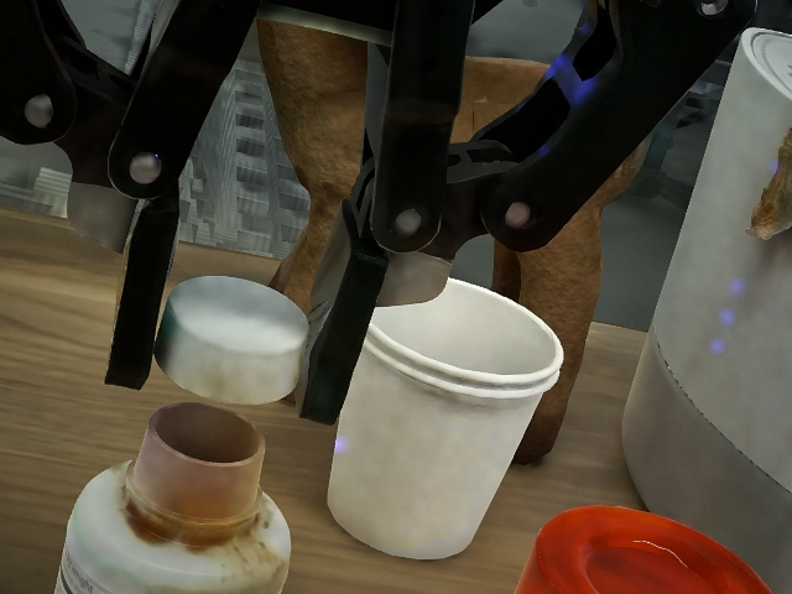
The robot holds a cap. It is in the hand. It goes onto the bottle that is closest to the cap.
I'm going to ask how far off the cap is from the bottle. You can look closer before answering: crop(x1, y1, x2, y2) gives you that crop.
crop(110, 230, 340, 460)
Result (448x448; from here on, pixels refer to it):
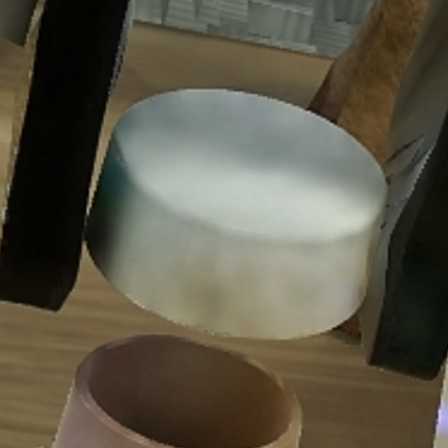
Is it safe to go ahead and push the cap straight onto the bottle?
Not yet. Swing the cap's tail end 3 degrees further from the camera, pivoting on its bottom. Move the cap 1.8 mm nearer to the camera. Then slide it straight on.
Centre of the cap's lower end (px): x=225, y=262
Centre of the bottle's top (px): x=190, y=394
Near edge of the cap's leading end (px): x=206, y=336
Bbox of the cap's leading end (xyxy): [83, 185, 364, 344]
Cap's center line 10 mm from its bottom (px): x=248, y=171
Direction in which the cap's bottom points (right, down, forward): [-0.27, 0.86, 0.44]
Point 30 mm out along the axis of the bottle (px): x=259, y=117
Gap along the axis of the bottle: 13.8 mm
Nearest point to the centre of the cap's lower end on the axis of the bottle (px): x=221, y=270
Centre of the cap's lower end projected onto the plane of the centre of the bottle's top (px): x=194, y=385
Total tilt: 3 degrees
